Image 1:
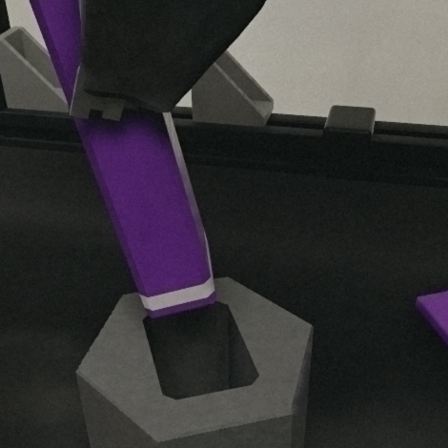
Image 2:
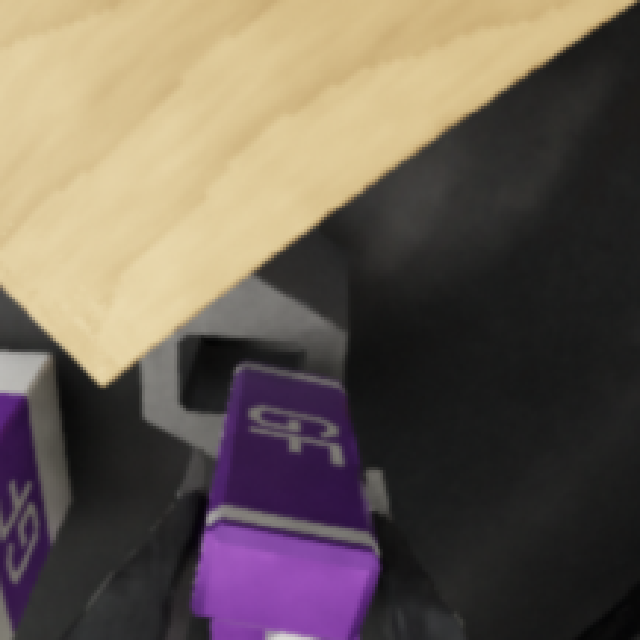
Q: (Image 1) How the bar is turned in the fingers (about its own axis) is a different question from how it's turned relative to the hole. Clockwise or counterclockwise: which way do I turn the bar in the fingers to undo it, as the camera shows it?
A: counterclockwise
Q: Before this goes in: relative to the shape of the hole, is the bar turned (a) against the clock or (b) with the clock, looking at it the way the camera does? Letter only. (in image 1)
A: b
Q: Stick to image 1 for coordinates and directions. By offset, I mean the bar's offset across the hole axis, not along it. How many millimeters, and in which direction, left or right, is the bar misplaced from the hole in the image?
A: 2.4 mm, left
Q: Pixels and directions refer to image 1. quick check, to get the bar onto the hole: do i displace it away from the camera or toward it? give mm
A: toward the camera, 8.8 mm
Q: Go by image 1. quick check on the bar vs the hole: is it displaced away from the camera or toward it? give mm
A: away from the camera, 8.8 mm
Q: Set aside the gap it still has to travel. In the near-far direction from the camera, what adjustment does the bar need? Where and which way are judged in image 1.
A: Move it nearer the camera.
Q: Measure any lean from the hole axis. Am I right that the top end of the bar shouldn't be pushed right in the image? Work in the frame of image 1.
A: No
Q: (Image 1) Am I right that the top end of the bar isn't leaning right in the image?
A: Yes
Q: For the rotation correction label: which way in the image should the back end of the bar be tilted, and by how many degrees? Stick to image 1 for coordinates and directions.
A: Right, 11.8°
